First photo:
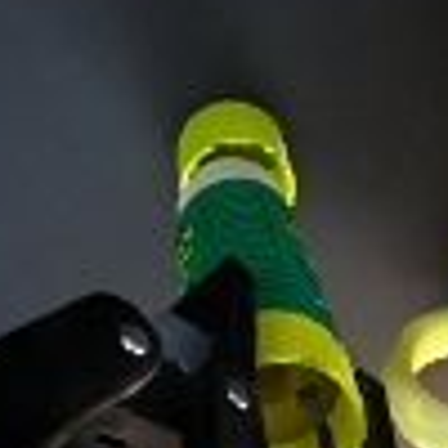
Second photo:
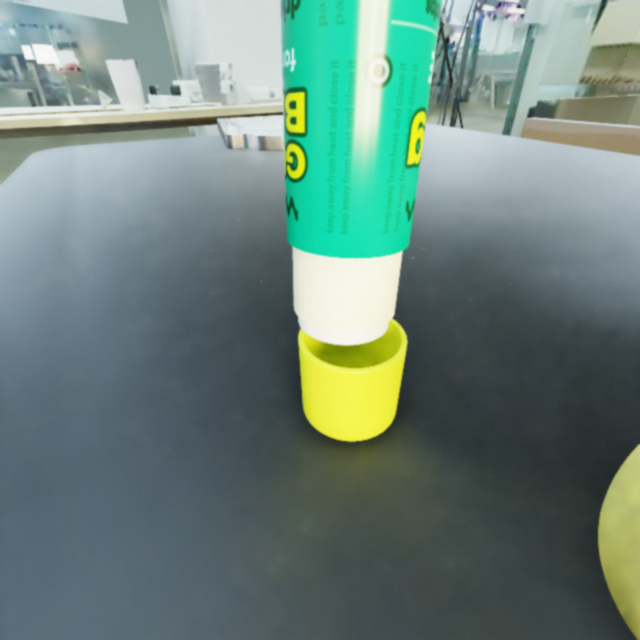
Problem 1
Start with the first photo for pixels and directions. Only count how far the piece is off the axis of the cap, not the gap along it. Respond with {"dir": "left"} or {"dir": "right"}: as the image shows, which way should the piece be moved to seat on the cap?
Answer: {"dir": "right"}

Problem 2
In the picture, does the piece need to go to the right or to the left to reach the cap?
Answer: It needs to go to the right.

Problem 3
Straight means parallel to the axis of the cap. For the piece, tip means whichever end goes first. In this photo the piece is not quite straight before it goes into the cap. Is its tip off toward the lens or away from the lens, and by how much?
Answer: Away from the lens, 6°
